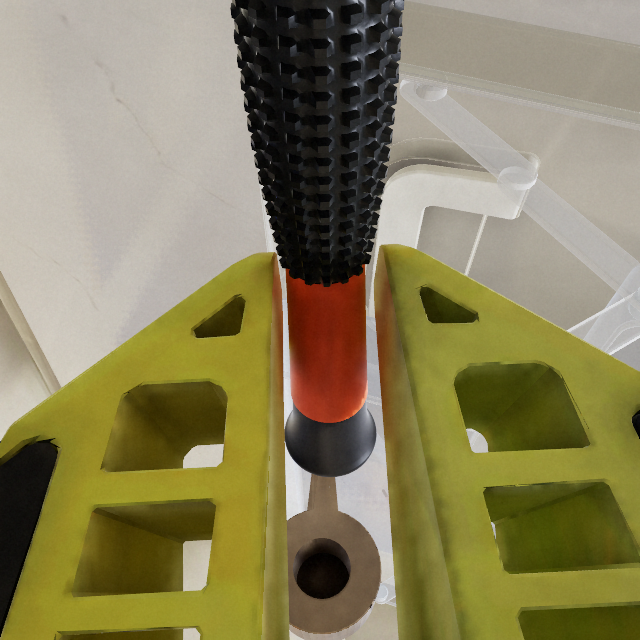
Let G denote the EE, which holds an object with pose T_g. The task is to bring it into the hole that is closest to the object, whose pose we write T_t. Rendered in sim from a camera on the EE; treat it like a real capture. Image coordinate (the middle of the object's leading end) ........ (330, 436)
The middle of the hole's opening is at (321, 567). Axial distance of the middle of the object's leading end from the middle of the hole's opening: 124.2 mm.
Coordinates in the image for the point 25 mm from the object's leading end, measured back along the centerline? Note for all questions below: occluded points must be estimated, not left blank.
(328, 360)
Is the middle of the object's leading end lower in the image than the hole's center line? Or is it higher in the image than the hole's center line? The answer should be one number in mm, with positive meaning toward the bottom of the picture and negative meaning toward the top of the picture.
+1.8
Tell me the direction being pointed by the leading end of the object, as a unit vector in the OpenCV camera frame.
[0.03, 0.60, 0.80]
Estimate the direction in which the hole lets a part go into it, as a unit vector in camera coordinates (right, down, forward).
[0.02, 0.54, 0.84]
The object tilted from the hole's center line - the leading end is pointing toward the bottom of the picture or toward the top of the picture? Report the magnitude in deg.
down, 4.2°
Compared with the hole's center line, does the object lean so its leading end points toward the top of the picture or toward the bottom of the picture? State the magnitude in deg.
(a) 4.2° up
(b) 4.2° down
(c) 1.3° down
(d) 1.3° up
b
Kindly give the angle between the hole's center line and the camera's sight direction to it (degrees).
11.1°
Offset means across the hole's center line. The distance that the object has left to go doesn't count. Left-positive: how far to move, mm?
4.1 mm
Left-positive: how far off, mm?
-4.1 mm
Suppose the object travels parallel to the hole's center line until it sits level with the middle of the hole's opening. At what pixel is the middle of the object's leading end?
(333, 573)
